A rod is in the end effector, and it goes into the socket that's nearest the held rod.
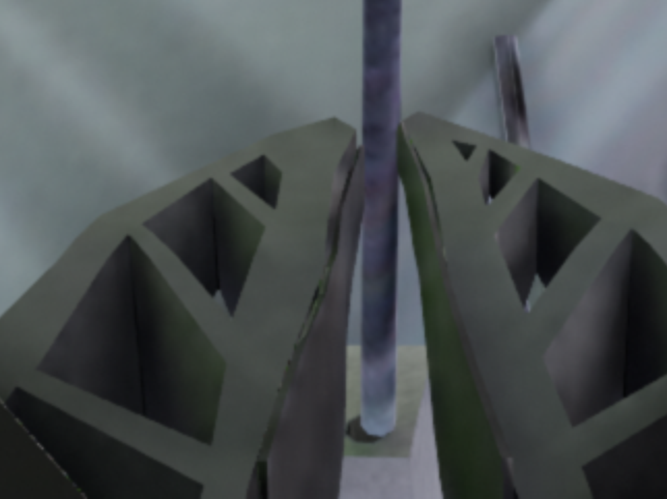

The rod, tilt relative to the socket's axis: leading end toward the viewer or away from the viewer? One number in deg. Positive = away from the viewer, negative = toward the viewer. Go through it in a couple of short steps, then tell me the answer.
If it were straight, the rod would be seen about 55° from end-on
It's seen about 46° from end-on
Its back end leans 55 - 46 = 9° toward the viewer, so its leading end points away from the viewer
Answer: +9
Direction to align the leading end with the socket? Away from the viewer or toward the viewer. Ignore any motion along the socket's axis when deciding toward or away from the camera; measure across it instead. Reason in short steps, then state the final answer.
Leading end at (378, 422), socket at (368, 427)
Gap along the axis ≈ 2.6 mm
Pushed straight in, it lands at (380, 440)
Its miss has a component of 14.4 px toward the viewer
Scale that way ≈ 4.8 px/mm
Offset = 14.4 / 4.8 = 3.0 mm
Answer: away
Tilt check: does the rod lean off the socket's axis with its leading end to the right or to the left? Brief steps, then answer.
Leading end at (378, 422)
50 mm back along its center line: (381, 81)
If it were straight, that would be at (338, 60)
The difference has a component of 39.7 px to the right
At about 8.14 px/mm, that's 39.7 / 8.14 = 4.9 mm
Its back end leans asin(4.9 / 50) = 6° that way, so its leading end points to the left
Answer: left
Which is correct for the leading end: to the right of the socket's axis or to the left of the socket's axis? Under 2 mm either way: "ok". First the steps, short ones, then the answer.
Leading end at (378, 422), socket at (368, 427)
Gap along the axis ≈ 2.6 mm
Pushed straight in, it lands at (380, 440)
Its miss has a component of 10.2 px to the right
Scale that way ≈ 7.43 px/mm
Offset = 10.2 / 7.43 = 1.4 mm
Answer: ok
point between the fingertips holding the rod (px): (381, 151)
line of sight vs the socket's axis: 55 degrees
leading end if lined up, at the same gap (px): (366, 410)
